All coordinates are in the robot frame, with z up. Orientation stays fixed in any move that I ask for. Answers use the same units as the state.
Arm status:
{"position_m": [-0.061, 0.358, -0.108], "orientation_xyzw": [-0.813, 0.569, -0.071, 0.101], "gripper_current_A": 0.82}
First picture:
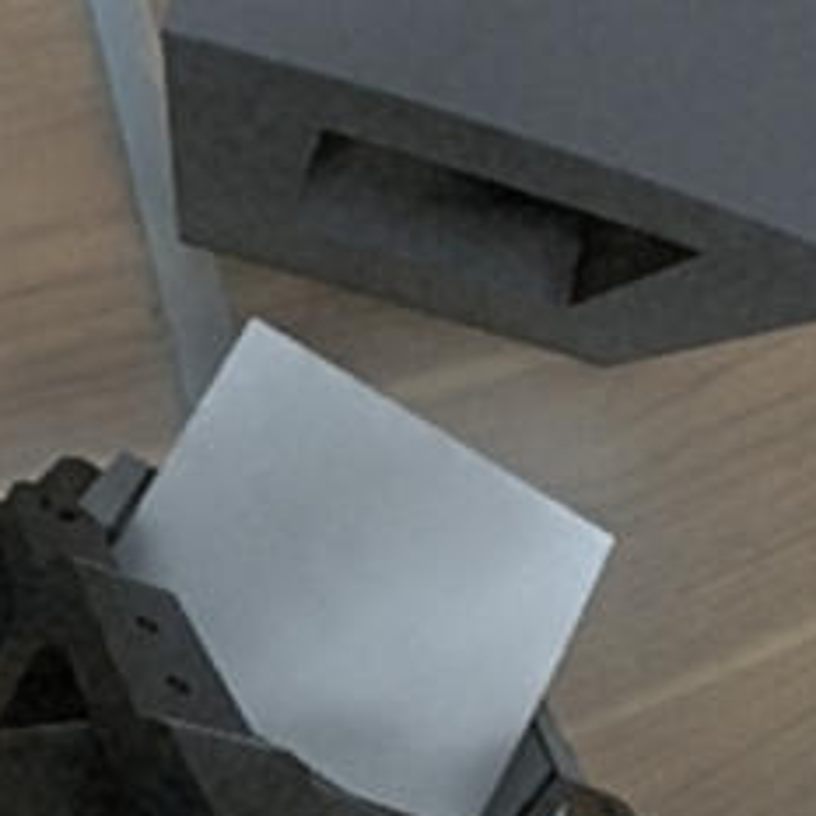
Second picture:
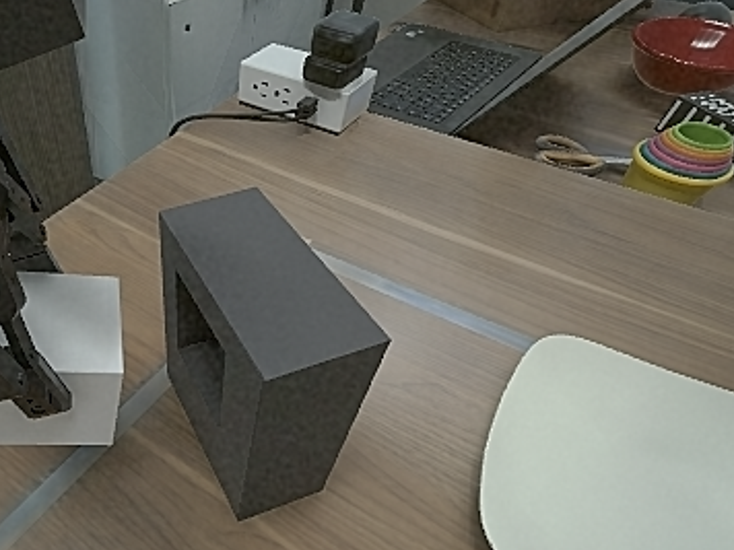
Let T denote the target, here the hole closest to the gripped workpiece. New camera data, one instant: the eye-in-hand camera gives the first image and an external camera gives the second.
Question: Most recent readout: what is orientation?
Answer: [-0.813, 0.569, -0.071, 0.101]
